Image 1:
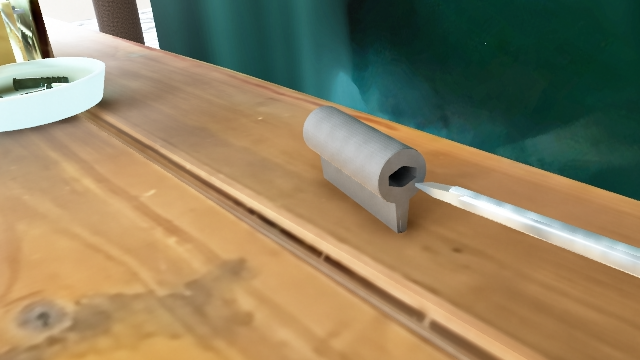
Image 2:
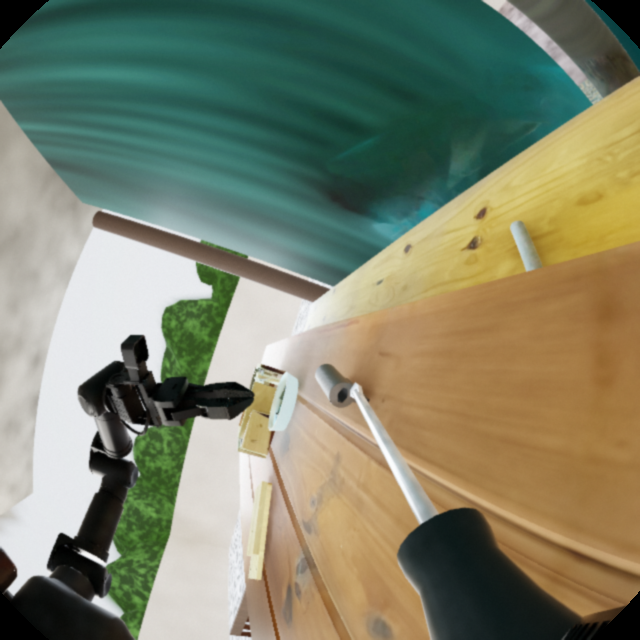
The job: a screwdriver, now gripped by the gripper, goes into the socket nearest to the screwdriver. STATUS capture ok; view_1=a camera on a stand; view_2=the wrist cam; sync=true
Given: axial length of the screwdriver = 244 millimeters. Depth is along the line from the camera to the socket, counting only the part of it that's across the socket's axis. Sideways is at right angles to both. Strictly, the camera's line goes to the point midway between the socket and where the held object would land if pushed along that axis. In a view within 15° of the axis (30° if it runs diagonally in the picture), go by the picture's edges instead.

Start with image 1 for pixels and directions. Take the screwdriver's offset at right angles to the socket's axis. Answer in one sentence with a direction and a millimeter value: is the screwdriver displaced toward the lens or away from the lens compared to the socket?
It is displaced 9.7 mm away from the lens.
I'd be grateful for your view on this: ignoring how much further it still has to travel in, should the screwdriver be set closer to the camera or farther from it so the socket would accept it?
closer
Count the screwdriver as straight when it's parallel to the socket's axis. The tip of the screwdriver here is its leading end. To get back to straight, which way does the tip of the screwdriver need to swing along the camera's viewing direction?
Toward the camera
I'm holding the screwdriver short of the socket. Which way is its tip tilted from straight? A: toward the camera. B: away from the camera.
B
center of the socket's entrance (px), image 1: (402, 176)
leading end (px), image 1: (423, 184)
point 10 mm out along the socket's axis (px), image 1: (421, 187)
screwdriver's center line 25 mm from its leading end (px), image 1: (473, 202)
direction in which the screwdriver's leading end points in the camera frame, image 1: [-0.44, -0.22, 0.87]
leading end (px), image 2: (353, 386)
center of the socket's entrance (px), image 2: (342, 395)
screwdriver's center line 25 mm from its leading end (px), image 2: (359, 397)
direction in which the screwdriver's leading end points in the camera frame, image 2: [-0.04, -0.04, 1.00]
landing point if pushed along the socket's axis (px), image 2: (353, 386)
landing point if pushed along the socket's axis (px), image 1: (422, 183)
